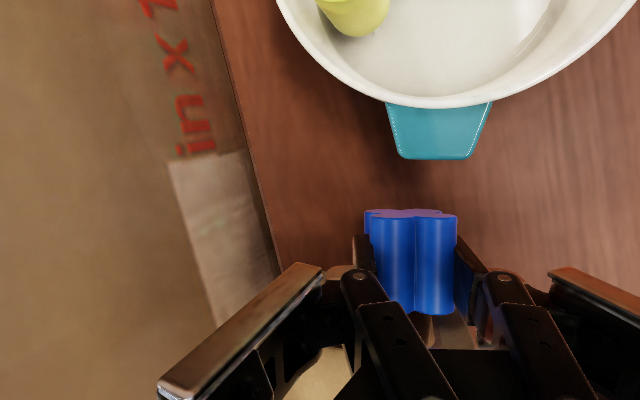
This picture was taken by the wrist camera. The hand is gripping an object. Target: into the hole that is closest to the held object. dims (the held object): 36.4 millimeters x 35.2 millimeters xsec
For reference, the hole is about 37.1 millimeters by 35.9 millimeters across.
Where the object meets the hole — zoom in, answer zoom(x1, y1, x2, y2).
zoom(290, 180, 490, 380)
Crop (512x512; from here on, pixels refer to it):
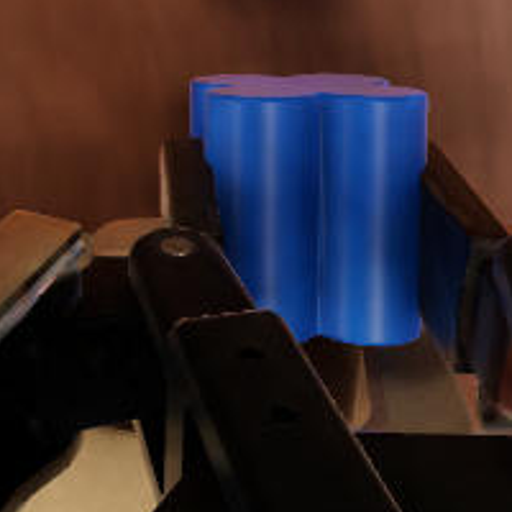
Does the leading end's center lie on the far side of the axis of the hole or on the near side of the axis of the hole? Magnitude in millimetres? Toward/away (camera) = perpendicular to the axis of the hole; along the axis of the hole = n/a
Far side, 5.6 mm
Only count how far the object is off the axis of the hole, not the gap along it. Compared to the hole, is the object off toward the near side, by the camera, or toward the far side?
Toward the far side, 5.6 mm.
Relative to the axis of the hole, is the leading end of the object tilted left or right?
Right
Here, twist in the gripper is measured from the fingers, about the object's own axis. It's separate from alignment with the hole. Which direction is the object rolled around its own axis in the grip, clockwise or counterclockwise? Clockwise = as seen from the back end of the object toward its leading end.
Counterclockwise
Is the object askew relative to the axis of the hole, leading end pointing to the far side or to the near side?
Near side
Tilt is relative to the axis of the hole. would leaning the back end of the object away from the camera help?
no
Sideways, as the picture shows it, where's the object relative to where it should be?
Too far right
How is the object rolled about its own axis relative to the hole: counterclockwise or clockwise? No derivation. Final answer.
Counterclockwise
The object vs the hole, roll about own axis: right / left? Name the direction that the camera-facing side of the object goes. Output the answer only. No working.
Right
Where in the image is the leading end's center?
(298, 310)
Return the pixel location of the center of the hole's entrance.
(256, 361)
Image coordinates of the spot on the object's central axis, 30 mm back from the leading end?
(301, 140)
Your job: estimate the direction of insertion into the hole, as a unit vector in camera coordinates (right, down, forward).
[-0.05, 0.97, 0.23]
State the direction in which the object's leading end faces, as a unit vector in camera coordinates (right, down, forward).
[0.00, 1.00, 0.07]
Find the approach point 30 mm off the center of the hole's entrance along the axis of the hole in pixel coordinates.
(273, 199)
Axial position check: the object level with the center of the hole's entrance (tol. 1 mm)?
No
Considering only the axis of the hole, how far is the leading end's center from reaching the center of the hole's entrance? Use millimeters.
8.0 mm
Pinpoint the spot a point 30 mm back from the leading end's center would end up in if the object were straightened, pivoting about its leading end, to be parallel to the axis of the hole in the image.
(317, 147)
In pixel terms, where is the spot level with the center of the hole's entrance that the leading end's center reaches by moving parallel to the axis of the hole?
(293, 351)
